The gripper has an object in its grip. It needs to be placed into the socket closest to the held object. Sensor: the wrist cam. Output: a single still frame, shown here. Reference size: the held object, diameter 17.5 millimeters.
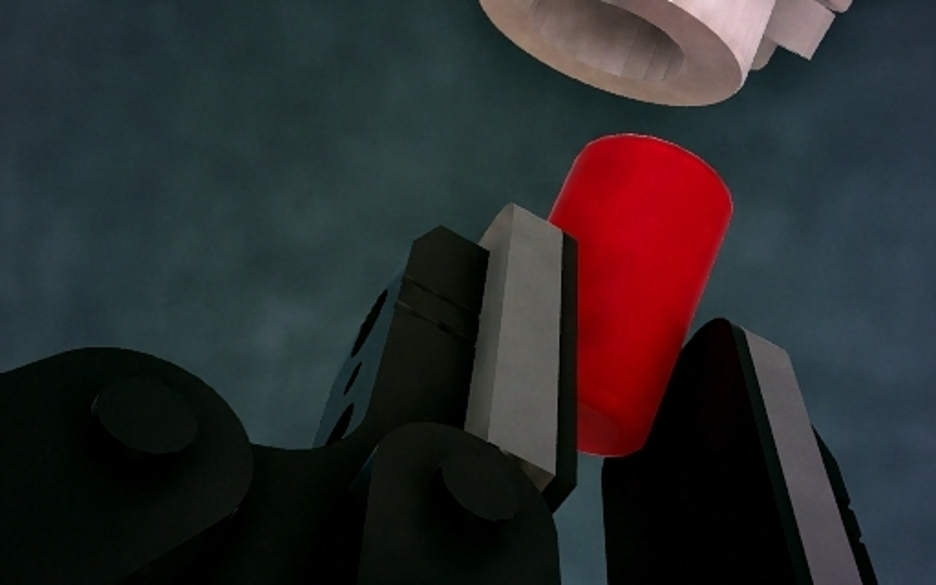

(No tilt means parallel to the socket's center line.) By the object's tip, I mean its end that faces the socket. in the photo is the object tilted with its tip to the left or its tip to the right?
right
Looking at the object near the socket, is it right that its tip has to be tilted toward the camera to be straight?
Yes
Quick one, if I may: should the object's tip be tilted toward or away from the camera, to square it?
Toward
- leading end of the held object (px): (655, 181)
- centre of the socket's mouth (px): (606, 39)
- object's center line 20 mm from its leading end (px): (589, 339)
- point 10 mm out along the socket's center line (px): (573, 121)
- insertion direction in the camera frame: [0.38, -0.92, 0.13]
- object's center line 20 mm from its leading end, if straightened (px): (588, 353)
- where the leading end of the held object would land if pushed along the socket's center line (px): (699, 71)
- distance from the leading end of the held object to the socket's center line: 11 mm
